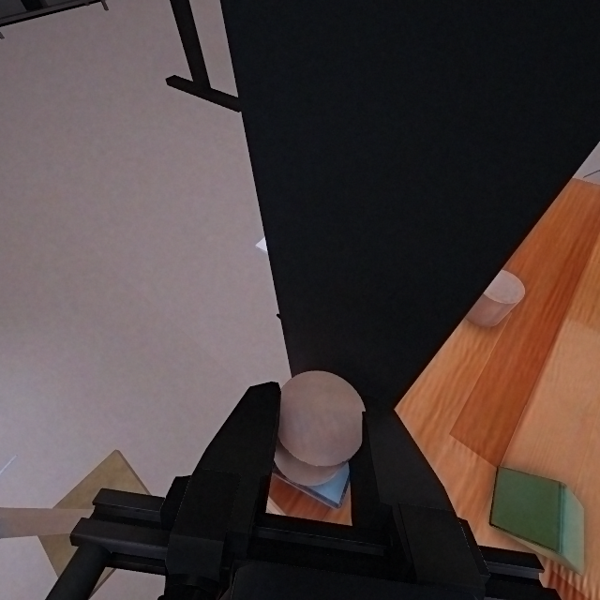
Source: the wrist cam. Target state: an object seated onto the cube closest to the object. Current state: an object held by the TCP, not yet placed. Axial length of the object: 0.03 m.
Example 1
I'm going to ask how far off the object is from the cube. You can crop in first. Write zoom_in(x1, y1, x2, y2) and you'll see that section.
zoom_in(210, 370, 400, 560)
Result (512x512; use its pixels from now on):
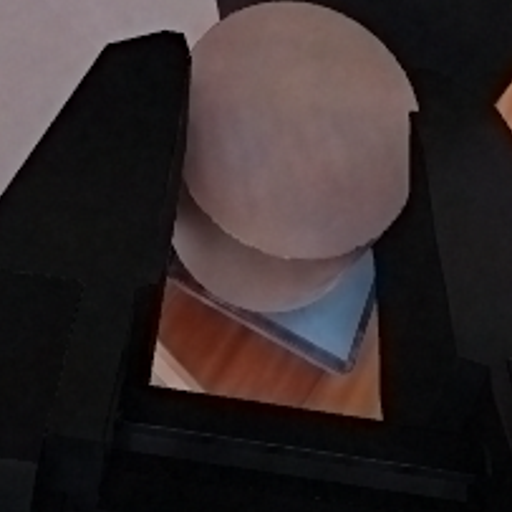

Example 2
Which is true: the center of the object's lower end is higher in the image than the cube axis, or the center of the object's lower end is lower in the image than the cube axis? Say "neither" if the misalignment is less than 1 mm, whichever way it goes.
higher

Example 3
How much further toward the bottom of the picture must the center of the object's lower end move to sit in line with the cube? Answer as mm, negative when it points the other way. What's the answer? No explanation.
1.6

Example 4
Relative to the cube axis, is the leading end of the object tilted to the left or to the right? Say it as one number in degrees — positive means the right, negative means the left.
-8

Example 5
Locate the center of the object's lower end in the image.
(266, 193)

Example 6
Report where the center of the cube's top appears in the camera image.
(292, 216)

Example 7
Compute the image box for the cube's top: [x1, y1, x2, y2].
[157, 82, 420, 379]

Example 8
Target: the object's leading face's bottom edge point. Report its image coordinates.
(269, 313)

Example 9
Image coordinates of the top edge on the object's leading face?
(263, 91)

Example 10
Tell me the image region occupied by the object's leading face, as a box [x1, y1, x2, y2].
[163, 91, 367, 313]

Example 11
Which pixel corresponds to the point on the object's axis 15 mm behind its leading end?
(280, 158)

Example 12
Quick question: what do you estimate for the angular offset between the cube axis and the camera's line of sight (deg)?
8

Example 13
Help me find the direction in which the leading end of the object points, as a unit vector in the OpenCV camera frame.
[-0.10, 0.65, 0.76]

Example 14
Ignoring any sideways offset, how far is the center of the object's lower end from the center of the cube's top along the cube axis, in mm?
Hard to tell when looking along the axis: roughly 6 to 21 mm. A look from the side would help.

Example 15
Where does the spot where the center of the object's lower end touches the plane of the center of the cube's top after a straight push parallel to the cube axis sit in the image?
(267, 205)
